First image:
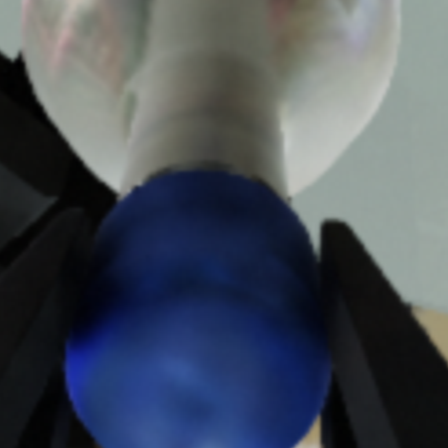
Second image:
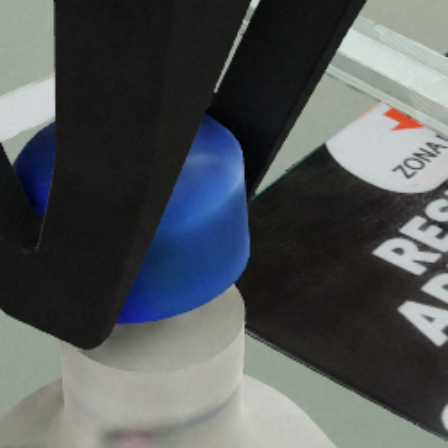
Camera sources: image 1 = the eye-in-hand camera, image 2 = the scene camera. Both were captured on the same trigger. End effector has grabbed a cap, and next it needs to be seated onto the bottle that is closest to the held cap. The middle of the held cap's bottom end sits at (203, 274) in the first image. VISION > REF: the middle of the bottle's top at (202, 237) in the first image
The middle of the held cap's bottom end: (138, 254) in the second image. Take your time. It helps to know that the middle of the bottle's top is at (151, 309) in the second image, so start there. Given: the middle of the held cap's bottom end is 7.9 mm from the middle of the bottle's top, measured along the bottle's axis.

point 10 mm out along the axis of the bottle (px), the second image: (150, 248)
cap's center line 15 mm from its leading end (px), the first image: (196, 383)
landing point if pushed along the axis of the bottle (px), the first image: (205, 224)

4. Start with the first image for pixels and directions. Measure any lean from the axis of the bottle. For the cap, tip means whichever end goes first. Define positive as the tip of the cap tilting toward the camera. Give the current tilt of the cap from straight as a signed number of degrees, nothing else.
-6

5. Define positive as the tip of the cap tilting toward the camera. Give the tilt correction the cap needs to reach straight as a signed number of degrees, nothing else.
6
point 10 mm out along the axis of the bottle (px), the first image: (200, 303)
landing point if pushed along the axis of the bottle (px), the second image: (139, 302)

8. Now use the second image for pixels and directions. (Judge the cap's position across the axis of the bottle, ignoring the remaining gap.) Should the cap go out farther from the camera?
No
